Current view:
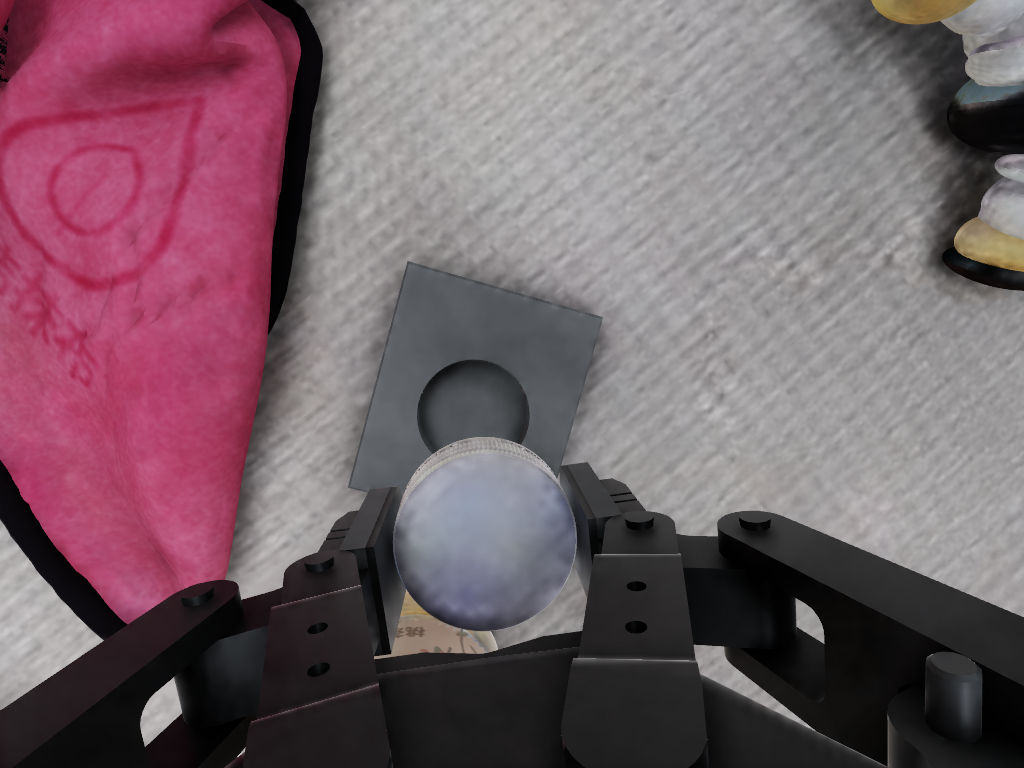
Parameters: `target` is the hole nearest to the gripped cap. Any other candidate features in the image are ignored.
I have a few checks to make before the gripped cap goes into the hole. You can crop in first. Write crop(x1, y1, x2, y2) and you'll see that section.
crop(300, 250, 730, 680)
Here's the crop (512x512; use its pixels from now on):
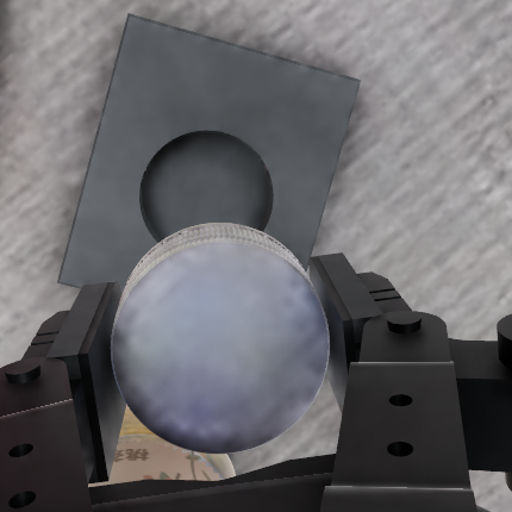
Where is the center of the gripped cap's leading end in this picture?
(219, 320)
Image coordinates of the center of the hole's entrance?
(206, 197)
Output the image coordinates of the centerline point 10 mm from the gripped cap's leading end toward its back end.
(220, 336)
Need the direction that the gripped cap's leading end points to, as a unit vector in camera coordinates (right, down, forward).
[-0.07, -0.07, 0.99]
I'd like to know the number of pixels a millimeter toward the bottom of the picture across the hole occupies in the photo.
3.2
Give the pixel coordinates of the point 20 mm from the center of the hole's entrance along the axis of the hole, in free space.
(208, 207)
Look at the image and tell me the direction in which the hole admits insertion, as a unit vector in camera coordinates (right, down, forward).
[-0.08, -0.08, 0.99]
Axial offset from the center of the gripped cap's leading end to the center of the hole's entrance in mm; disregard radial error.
Hard to tell from nearly end-on: roughly 70 to 93 mm. A look from the side would help.
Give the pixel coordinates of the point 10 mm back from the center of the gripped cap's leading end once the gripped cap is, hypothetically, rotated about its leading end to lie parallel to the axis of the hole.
(221, 336)
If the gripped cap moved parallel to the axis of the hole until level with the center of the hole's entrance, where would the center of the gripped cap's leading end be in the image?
(209, 243)
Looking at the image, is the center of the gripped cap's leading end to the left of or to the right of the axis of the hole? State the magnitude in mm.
1 mm right
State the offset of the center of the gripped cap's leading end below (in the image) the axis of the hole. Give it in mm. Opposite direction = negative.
14
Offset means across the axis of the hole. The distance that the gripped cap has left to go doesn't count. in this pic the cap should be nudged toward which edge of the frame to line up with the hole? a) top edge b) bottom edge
a
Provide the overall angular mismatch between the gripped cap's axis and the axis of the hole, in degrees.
1
